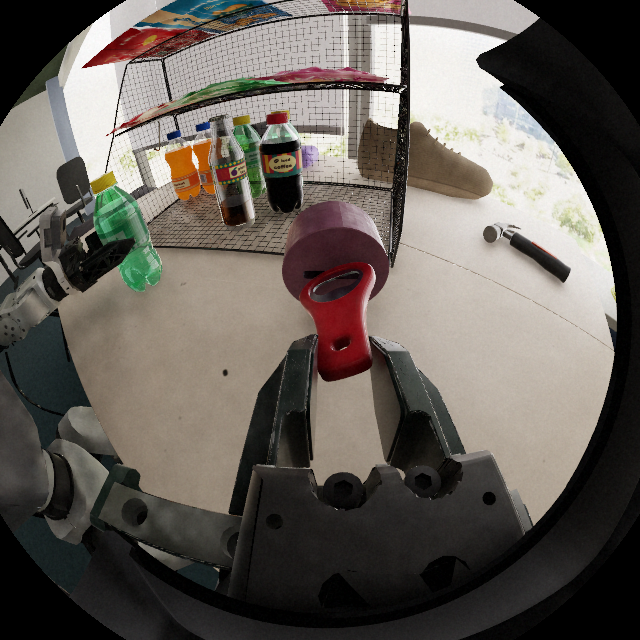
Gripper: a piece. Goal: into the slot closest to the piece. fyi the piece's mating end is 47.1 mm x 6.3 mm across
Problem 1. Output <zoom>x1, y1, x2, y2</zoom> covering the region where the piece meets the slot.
<zoom>190, 160, 480, 450</zoom>
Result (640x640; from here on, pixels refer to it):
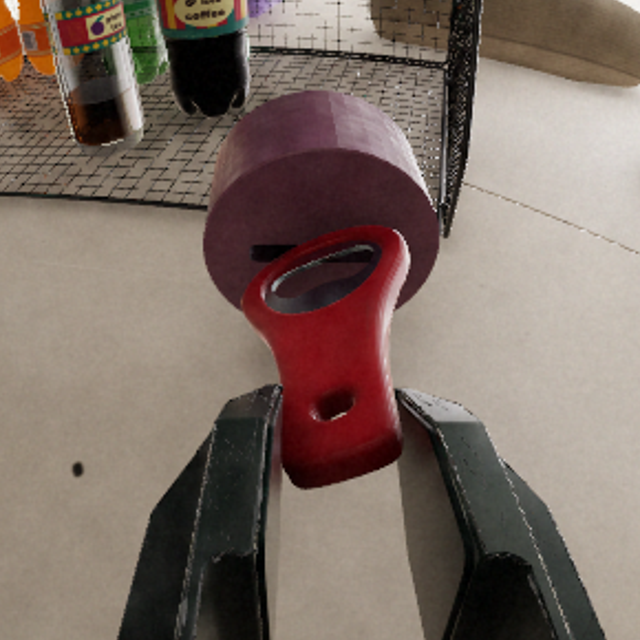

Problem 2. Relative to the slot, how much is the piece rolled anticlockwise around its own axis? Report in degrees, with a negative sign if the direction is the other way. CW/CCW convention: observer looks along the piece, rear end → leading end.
+25

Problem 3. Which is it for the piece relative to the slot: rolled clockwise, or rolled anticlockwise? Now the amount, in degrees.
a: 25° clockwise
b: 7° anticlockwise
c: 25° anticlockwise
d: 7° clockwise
c

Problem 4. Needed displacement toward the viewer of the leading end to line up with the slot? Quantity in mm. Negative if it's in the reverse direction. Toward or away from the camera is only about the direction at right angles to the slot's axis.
-10.6

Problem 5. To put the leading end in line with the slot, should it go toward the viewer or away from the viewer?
away

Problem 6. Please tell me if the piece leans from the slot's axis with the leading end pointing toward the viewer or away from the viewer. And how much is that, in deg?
17° away

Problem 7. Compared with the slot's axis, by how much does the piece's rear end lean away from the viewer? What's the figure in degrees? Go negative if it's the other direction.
-17

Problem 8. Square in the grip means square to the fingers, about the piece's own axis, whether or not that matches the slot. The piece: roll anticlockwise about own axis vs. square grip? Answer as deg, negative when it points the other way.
+22
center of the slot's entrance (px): x=322, y=253
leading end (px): x=319, y=242
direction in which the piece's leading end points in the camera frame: [0.01, -0.54, 0.84]
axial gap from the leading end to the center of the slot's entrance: 7.7 mm
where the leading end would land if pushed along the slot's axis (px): x=318, y=228
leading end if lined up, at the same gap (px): x=324, y=268
